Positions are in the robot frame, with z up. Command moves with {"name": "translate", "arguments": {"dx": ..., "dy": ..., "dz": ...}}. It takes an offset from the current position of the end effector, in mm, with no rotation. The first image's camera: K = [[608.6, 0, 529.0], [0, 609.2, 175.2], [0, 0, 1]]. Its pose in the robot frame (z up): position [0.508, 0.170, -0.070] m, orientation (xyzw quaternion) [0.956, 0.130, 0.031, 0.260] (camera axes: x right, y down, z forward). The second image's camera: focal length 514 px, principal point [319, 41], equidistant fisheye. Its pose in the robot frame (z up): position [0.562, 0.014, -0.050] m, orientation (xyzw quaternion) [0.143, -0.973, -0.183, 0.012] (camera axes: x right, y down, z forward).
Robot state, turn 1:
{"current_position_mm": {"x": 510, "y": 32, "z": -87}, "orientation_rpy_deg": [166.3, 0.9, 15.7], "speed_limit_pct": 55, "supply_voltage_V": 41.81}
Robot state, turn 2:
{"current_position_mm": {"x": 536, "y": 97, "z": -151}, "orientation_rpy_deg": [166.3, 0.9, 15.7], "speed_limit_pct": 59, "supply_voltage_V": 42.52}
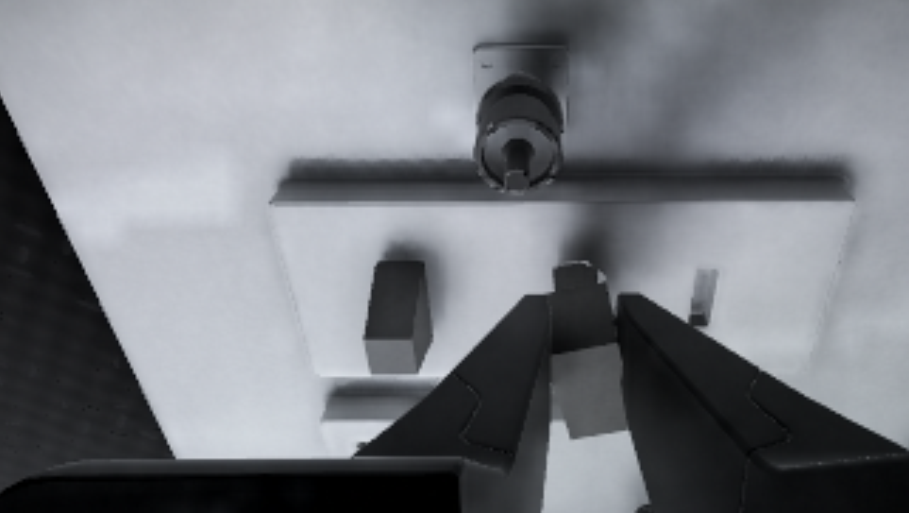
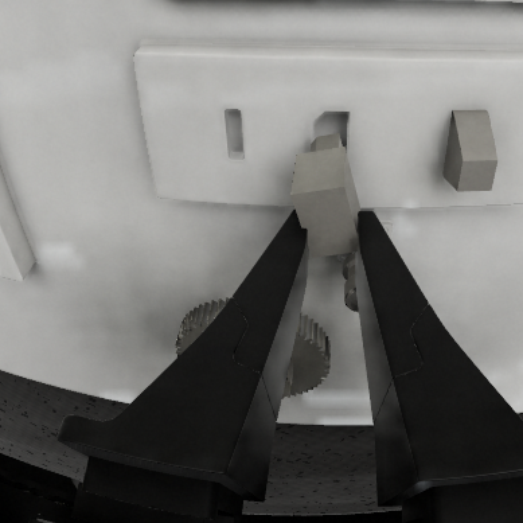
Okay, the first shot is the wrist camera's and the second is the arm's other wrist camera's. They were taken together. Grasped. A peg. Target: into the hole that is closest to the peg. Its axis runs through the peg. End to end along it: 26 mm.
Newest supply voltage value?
42.52 V

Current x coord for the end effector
536 mm
